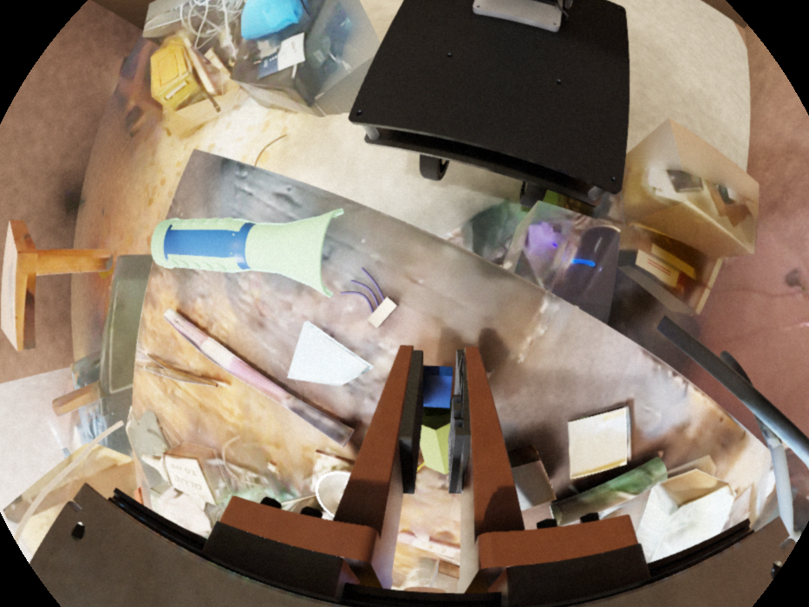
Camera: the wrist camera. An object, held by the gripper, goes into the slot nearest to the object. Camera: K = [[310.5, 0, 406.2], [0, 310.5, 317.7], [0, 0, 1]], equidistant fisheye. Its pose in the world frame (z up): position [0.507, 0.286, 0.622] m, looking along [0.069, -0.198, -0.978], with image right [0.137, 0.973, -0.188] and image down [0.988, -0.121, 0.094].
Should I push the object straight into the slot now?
Not yet. Tilt the object's tail end 7° left and 13° away from the camera, pivoting on its leading end. Twist it 2° counterclockwise, as seen from its tail end. Shift the object 2.0 mm away from the camera. Then guide it straight in.
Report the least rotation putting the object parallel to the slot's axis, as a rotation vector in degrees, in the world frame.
[4, -12, 9]
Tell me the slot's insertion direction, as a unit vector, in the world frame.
[0.92, 0.00, -0.39]
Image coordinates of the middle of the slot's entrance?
(436, 411)
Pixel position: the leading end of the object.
(436, 402)
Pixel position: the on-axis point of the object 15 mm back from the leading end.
(436, 376)
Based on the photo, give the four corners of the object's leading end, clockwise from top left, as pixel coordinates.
(422, 397), (450, 399), (449, 408), (421, 406)
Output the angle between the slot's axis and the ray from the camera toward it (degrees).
46°
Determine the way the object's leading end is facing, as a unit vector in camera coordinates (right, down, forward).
[0.06, 0.77, 0.64]
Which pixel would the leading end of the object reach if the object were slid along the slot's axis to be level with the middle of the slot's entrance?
(438, 414)
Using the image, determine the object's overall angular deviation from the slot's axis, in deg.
15°
